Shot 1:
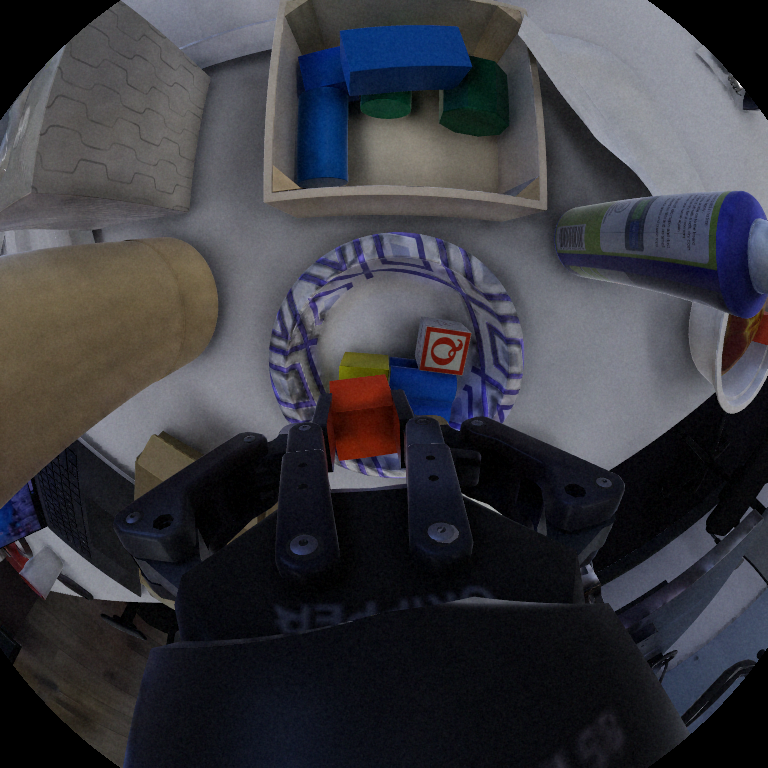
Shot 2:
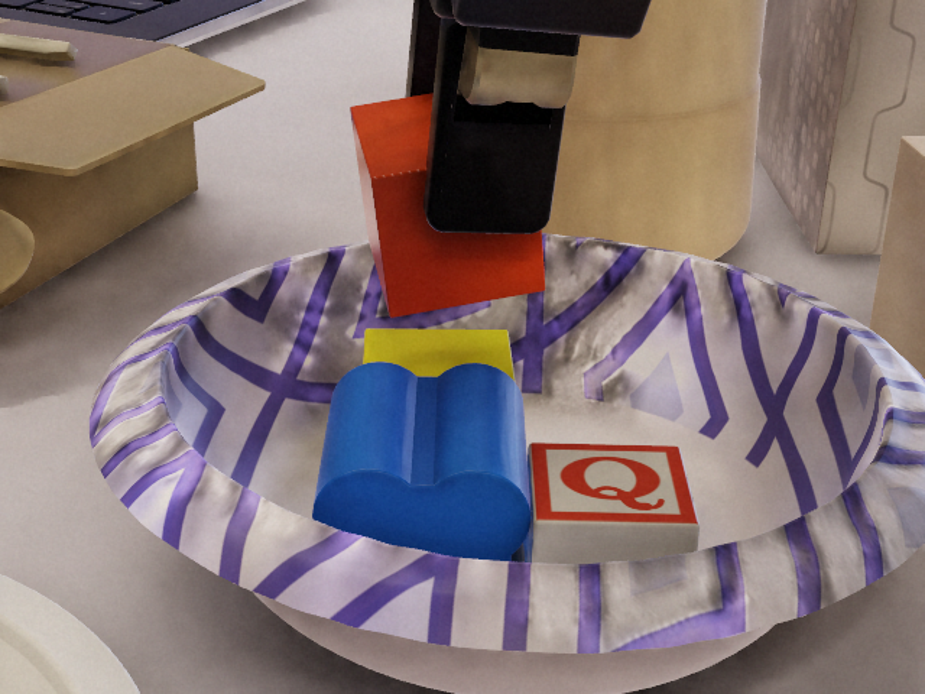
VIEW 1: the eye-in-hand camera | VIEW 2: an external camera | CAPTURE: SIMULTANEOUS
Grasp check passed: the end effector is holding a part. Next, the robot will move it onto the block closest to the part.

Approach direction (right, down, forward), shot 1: [-0.01, -0.38, 0.92]
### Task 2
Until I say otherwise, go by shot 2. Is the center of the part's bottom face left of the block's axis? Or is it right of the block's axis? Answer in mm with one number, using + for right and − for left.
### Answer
+3
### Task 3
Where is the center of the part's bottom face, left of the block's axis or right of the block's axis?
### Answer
Right
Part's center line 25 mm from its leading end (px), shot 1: [364, 429]
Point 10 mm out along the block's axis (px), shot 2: [438, 312]
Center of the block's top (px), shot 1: [362, 390]
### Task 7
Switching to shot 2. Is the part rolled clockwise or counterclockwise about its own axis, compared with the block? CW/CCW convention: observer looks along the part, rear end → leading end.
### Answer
Counterclockwise
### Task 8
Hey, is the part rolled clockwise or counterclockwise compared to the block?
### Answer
Counterclockwise
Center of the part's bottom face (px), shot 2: [454, 264]
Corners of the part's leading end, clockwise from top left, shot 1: [329, 380], [385, 373], [387, 419], [336, 425]
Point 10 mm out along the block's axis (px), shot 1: [361, 397]
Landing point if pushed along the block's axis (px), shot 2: [451, 358]
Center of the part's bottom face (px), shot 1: [359, 400]
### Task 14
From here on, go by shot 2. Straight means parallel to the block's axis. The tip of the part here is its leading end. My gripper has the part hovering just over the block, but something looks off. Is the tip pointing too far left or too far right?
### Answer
Too far right.
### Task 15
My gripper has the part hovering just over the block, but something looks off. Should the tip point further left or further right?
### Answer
Further left.
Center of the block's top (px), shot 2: [438, 359]
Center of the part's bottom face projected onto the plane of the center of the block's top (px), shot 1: [361, 386]
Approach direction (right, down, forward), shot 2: [-0.02, 0.90, 0.44]
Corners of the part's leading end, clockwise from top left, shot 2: [368, 239], [512, 214], [546, 291], [389, 319]
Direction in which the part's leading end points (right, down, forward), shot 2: [0.09, 0.81, 0.57]
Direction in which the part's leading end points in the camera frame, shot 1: [-0.16, -0.49, 0.86]
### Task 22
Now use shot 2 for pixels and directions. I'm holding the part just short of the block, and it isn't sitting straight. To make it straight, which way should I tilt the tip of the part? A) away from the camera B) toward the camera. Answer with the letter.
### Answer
B
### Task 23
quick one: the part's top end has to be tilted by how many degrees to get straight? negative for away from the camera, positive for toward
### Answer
-9°
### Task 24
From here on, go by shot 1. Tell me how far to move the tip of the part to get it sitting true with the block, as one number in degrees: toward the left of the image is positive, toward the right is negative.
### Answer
-10°
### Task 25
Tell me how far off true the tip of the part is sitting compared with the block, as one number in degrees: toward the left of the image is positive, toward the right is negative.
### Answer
10°
